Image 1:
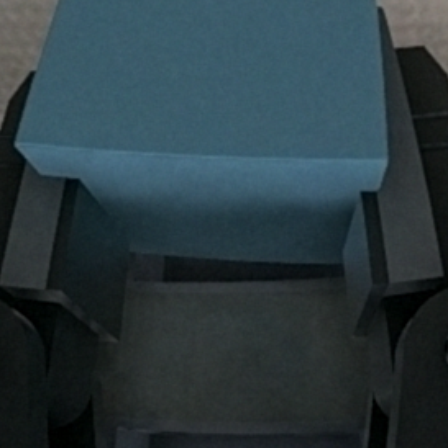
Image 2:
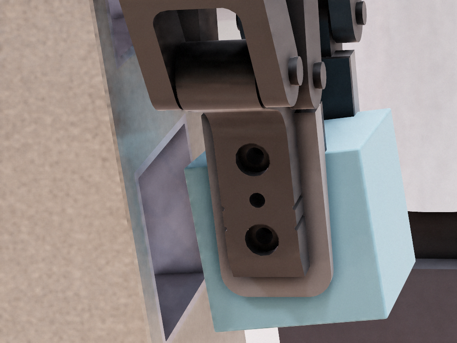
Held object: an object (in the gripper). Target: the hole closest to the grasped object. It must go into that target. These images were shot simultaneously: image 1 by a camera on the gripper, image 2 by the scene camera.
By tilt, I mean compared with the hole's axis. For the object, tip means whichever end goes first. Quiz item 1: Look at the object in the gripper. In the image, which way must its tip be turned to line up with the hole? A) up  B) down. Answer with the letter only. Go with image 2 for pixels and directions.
A
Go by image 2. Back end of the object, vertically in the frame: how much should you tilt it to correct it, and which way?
3°, down
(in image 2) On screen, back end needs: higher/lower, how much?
Lower, 3°
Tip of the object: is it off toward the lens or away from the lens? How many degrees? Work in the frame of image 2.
Away from the lens, 3°
